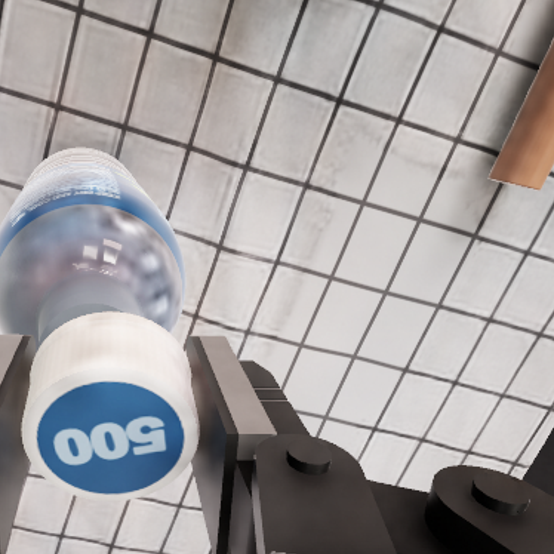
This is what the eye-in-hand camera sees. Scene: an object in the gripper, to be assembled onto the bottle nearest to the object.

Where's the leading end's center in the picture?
(110, 381)
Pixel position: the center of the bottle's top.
(92, 354)
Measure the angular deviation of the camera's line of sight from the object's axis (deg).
36°
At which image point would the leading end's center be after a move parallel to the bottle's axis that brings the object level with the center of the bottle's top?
(105, 342)
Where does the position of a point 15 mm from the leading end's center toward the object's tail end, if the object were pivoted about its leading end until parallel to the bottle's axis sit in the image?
(116, 423)
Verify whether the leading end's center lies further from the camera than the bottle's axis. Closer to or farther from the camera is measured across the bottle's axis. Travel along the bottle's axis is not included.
no
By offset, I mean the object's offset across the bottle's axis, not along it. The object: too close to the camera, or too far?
Too close
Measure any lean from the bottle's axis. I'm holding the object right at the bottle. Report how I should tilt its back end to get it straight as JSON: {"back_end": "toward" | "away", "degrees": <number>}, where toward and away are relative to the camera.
{"back_end": "toward", "degrees": 7}
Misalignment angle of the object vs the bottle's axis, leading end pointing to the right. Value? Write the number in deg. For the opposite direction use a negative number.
+4
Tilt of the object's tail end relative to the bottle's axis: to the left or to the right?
left
